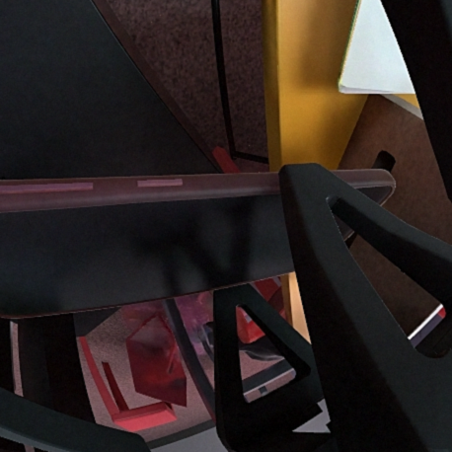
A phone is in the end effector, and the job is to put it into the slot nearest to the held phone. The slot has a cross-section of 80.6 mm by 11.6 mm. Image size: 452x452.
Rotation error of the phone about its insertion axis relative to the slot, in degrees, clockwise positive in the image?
+15.3
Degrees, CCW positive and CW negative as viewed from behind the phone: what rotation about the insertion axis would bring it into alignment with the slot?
15.3°
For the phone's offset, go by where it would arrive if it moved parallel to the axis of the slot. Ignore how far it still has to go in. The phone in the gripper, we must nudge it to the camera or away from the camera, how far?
Away from the camera, 9.8 mm.
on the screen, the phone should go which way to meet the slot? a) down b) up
b
